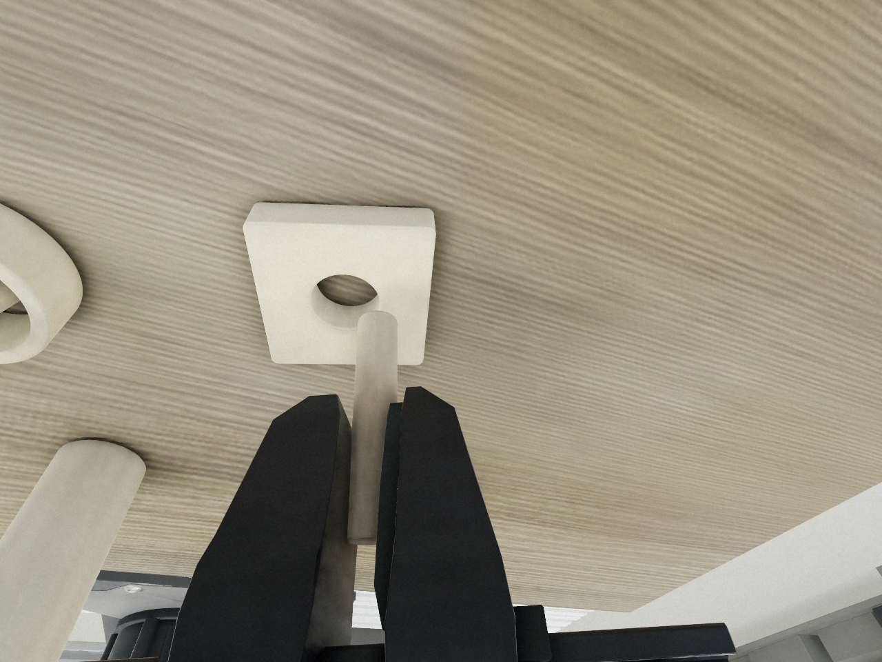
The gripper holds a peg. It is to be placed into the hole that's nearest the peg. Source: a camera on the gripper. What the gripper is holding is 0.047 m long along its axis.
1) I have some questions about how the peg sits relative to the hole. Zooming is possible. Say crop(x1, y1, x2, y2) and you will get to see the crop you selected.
crop(140, 190, 480, 530)
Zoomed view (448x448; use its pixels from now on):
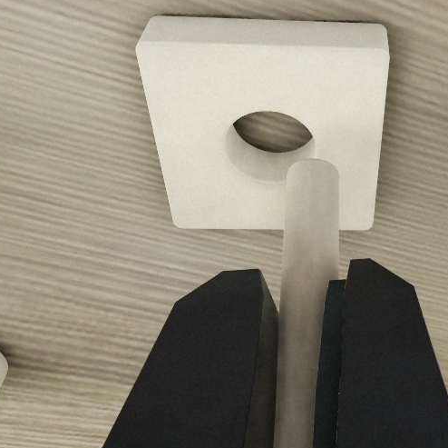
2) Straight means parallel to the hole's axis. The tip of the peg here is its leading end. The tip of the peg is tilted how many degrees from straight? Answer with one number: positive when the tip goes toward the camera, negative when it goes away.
+15°
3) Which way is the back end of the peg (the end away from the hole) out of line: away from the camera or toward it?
Away from the camera
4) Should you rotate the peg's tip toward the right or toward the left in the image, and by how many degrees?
Toward the right, 2°
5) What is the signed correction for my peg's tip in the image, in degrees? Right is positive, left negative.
2°
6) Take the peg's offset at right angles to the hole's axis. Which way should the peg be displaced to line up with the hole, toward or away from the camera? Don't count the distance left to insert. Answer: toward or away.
away
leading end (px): [313, 171]
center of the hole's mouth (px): [270, 150]
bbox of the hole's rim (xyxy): [224, 112, 316, 183]
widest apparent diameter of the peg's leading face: 52 px
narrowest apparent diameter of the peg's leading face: 29 px
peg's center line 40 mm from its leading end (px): [306, 411]
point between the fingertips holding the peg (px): [309, 305]
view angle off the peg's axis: 56°
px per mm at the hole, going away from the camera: 4.0
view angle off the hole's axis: 39°
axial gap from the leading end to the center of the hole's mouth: 13 mm
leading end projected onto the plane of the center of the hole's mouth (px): [315, 127]
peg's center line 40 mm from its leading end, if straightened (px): [300, 380]
